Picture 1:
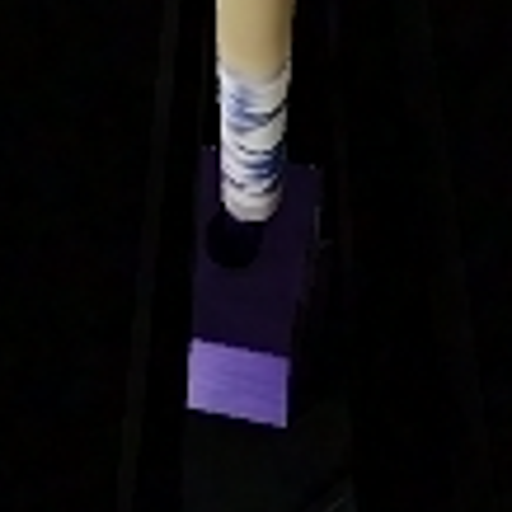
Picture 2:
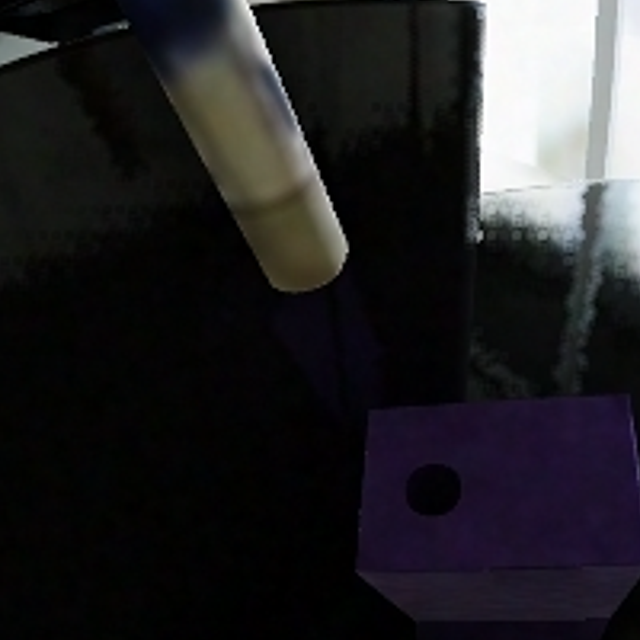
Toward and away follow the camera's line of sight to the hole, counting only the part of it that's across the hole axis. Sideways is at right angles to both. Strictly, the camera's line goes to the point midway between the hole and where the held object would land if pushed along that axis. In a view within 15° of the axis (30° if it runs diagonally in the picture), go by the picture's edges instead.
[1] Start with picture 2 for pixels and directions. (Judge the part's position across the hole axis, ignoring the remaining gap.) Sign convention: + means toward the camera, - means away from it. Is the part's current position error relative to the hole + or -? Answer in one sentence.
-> The error is -.

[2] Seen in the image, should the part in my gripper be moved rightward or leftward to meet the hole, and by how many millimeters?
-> Rightward, 1.6 mm

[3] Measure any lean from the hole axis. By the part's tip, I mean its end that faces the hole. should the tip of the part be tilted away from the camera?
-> yes

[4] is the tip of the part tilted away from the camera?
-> no
